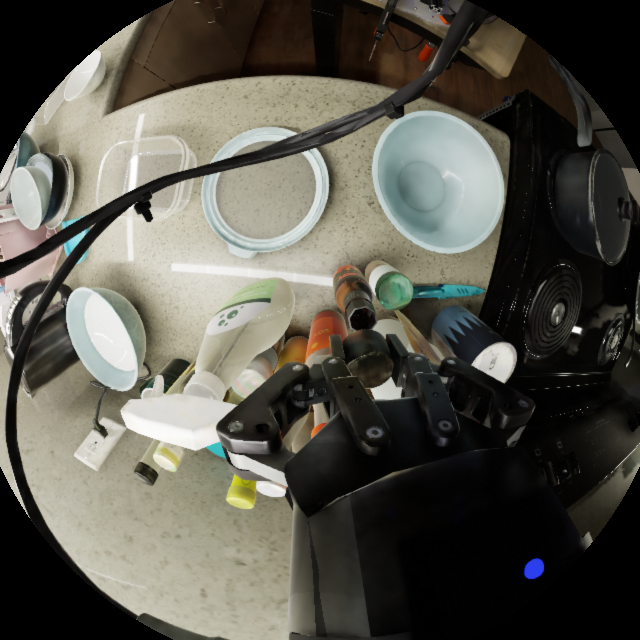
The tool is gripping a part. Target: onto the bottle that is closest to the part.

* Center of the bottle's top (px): [362, 320]
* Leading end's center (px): [363, 348]
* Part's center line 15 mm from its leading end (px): [366, 362]
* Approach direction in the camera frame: [0.02, -0.40, 0.92]
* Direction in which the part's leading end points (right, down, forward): [-0.01, -0.54, 0.84]
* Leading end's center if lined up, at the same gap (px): [373, 350]
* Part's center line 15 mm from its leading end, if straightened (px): [366, 359]

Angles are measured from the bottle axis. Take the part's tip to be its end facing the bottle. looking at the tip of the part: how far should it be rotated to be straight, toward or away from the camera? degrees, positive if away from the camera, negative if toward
+9.1°

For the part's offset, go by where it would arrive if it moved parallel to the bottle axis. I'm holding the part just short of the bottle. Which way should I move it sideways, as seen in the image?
Right.

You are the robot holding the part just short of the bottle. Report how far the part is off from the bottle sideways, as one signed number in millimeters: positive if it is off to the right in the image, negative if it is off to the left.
-6.3 mm

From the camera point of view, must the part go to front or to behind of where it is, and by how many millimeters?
To behind, 4.6 mm

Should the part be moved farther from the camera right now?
Yes
